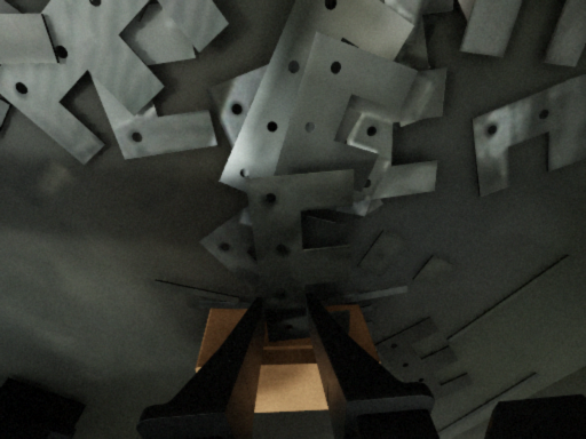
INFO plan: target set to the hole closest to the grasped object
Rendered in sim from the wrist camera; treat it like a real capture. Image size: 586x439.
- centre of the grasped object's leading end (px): (309, 336)
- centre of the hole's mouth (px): (303, 347)
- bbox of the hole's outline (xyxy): [262, 344, 344, 349]
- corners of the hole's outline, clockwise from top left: (262, 346), (343, 344), (344, 347), (262, 349)
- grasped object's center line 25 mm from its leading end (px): (307, 305)
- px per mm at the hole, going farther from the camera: 1.4
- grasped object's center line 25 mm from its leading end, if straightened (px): (312, 305)
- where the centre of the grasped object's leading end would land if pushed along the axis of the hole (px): (308, 344)

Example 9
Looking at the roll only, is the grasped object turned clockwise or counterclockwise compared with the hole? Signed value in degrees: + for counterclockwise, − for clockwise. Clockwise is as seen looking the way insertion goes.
+1

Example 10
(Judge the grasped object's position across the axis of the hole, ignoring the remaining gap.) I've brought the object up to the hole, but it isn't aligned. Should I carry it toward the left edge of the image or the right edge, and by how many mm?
The left edge, 3 mm

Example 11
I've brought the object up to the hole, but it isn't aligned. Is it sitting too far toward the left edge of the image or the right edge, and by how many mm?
The right edge, 3 mm

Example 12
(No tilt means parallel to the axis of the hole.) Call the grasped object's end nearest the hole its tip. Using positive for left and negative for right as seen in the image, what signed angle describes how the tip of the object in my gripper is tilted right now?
-6°

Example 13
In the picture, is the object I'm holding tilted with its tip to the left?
No

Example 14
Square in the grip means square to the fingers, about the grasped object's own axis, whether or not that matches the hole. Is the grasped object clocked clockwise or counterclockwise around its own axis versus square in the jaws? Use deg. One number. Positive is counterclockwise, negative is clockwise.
+1

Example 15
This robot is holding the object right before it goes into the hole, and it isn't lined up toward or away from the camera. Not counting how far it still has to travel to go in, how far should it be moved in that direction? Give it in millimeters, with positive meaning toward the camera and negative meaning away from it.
+3 mm
